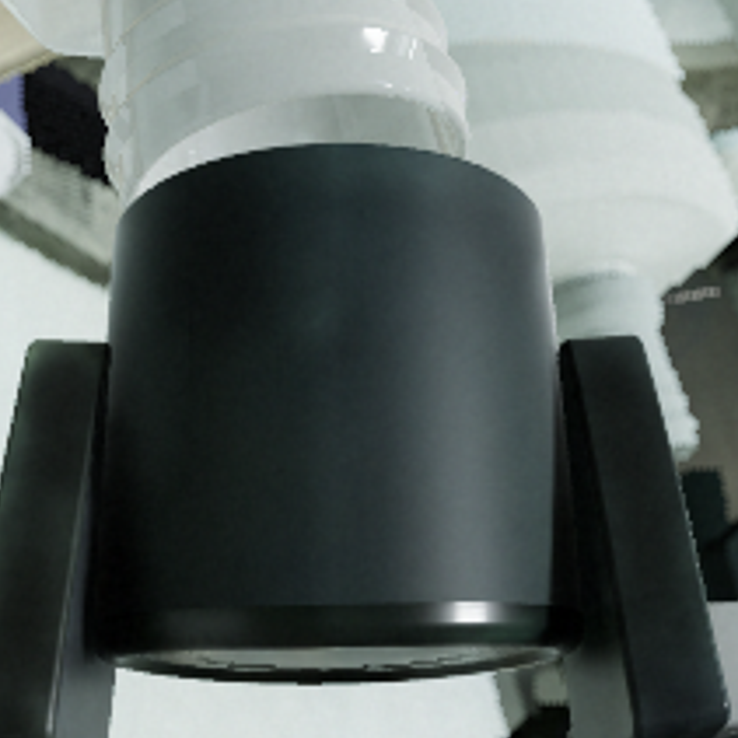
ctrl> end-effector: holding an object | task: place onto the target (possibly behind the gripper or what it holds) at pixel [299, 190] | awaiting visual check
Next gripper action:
Swing the object's rear end 11 degrees to the right, pivoting on its leading end. Shift the object 4.0 mm nearer to the camera. Then push it straight on.
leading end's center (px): [328, 247]
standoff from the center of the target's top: 4.8 mm
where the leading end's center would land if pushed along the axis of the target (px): [318, 205]
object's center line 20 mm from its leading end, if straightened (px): [375, 438]
